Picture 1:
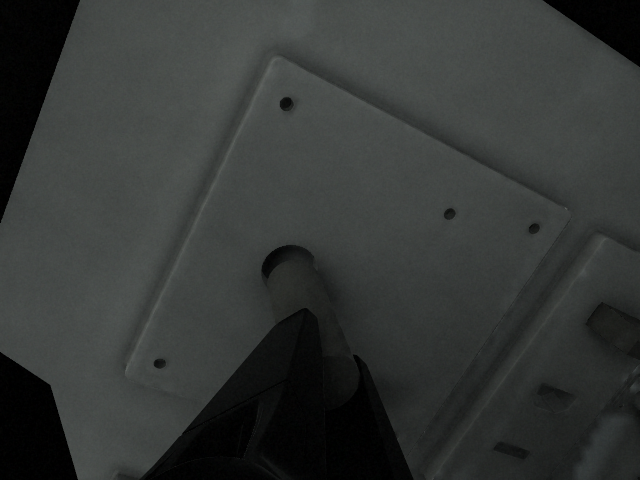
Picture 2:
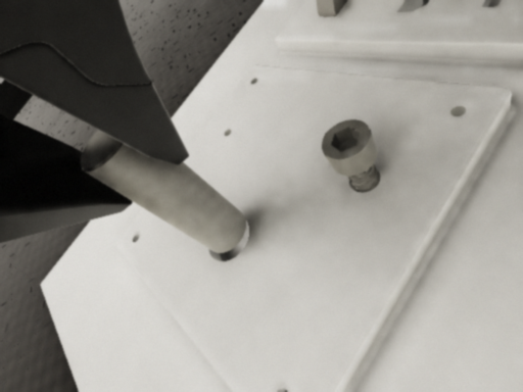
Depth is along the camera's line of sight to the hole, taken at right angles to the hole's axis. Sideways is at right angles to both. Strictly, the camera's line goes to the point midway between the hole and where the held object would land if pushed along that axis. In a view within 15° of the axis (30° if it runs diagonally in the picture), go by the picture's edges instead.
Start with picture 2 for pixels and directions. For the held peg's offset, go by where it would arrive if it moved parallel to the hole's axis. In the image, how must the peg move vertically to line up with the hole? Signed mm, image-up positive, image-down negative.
-1.5 mm

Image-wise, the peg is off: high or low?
High

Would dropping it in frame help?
Yes

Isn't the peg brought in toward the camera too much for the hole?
Yes
